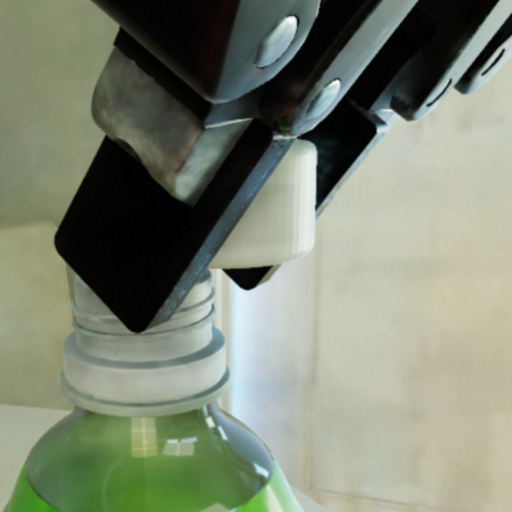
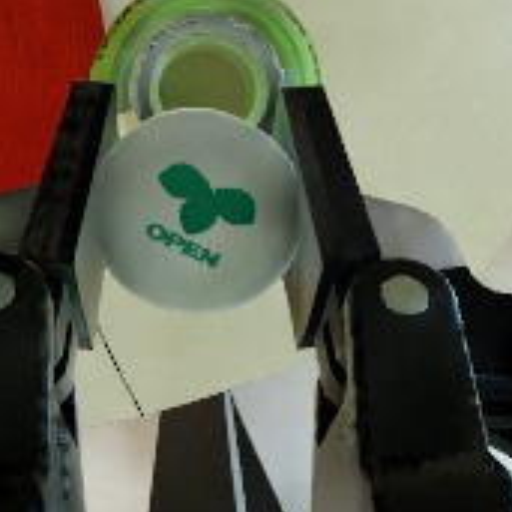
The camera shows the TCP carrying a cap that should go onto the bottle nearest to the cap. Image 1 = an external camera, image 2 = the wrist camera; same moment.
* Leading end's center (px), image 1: [219, 249]
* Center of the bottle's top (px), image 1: [142, 273]
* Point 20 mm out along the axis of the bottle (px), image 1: [138, 163]
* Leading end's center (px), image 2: [195, 196]
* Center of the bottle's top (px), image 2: [209, 90]
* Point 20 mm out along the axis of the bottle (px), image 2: [211, 89]
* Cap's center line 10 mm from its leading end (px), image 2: [196, 208]
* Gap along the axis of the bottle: 6.8 mm
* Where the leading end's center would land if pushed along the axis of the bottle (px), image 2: [195, 190]
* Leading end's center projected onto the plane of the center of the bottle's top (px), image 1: [219, 289]

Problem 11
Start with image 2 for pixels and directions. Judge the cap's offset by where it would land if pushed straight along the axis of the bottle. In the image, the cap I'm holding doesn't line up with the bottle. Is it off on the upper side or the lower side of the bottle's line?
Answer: lower

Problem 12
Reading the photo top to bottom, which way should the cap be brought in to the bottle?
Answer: Toward the top

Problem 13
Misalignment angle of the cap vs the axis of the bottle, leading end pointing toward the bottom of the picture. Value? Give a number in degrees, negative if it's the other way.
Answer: +0.1

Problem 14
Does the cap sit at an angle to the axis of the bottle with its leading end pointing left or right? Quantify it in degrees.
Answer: Left, 1.2°

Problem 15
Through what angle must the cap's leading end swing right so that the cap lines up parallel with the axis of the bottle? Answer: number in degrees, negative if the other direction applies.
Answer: +1.2
